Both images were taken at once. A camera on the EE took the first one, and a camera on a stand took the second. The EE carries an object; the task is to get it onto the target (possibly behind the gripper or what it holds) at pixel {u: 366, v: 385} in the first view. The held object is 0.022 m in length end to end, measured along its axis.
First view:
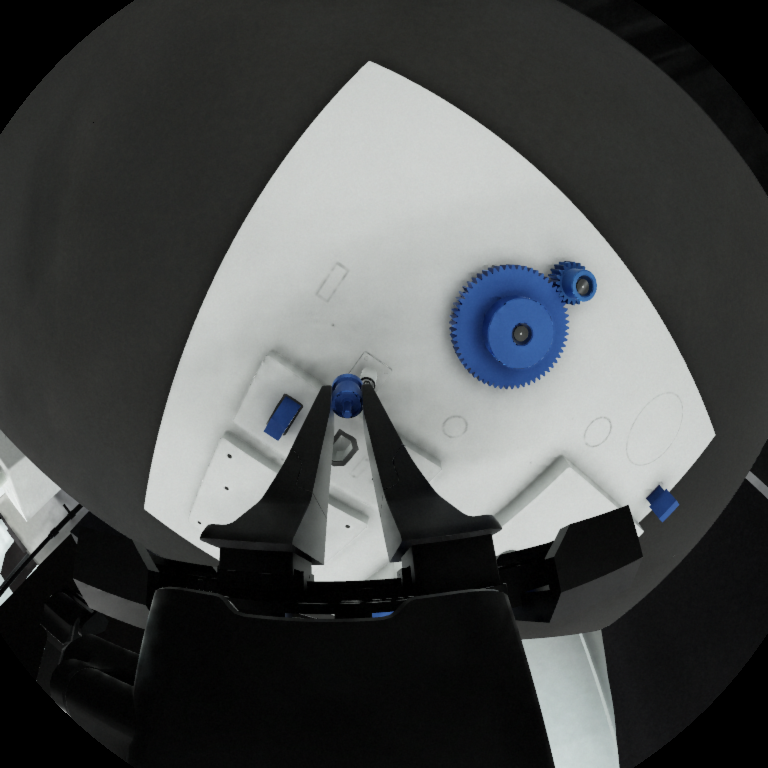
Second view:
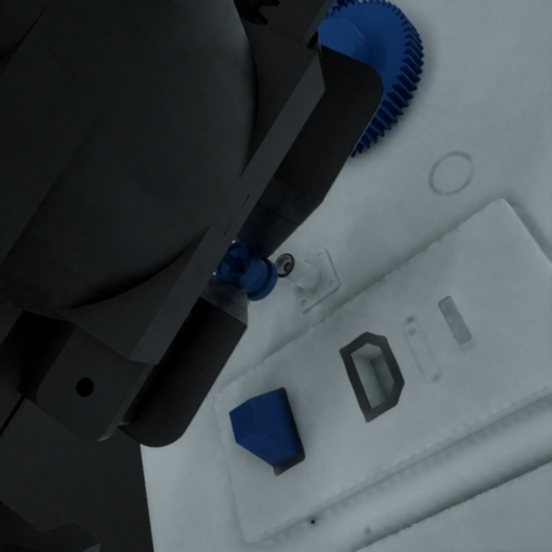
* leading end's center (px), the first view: (347, 387)
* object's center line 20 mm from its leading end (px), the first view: (347, 411)
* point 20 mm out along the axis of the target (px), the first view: (361, 403)
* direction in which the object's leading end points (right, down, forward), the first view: [-0.09, -0.47, 0.88]
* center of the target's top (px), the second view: (283, 264)
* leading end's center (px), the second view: (258, 280)
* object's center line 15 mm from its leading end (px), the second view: (232, 261)
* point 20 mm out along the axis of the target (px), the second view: (241, 243)
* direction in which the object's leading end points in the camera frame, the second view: [0.51, 0.38, 0.77]
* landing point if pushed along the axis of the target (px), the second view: (270, 285)
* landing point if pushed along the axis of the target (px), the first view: (349, 383)

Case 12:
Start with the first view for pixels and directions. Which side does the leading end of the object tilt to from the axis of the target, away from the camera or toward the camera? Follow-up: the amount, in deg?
toward, 4.1°

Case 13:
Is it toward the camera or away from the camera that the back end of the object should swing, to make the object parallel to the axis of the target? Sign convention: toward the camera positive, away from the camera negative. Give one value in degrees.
4.1

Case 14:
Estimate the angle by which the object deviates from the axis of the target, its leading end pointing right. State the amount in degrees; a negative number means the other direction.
-9.2

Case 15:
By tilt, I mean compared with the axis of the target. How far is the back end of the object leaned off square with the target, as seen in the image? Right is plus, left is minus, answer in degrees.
9.2°

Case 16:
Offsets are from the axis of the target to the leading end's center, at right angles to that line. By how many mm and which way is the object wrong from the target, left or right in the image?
8.0 mm left

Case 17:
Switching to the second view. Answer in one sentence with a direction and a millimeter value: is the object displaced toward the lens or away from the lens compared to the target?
It is displaced 1.3 mm away from the lens.

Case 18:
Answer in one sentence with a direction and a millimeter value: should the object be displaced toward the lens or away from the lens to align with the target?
It should be displaced 1.3 mm toward the lens.

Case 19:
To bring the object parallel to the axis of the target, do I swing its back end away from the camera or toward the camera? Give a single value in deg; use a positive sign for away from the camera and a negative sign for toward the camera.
6.8
